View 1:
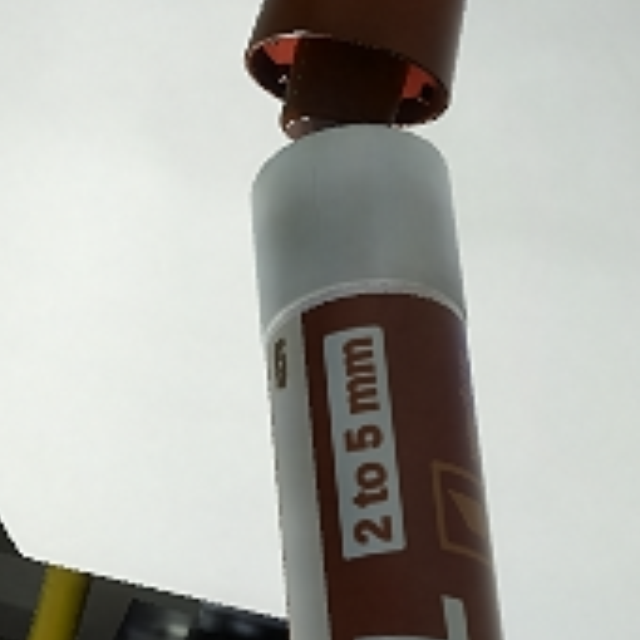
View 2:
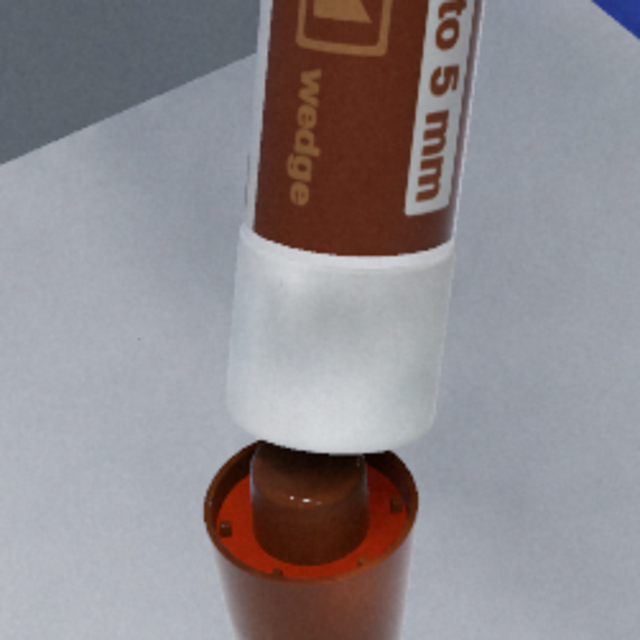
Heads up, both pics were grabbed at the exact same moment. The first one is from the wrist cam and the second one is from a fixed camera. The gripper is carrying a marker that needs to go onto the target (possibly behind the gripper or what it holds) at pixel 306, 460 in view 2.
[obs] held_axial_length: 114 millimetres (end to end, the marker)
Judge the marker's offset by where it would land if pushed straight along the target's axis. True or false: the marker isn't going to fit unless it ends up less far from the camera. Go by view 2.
True
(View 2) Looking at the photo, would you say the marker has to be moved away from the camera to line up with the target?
No
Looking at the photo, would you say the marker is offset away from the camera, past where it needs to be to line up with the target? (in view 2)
Yes
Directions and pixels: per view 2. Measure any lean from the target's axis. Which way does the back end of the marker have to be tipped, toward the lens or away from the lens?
Toward the lens
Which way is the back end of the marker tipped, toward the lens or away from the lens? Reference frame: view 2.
Away from the lens
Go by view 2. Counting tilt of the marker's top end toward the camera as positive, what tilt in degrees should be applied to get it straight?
22.1°
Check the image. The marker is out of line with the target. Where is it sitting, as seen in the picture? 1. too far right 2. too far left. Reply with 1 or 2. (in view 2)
1
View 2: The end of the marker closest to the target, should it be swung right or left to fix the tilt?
It should be swung right.
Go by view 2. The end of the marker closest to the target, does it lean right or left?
It leans left.
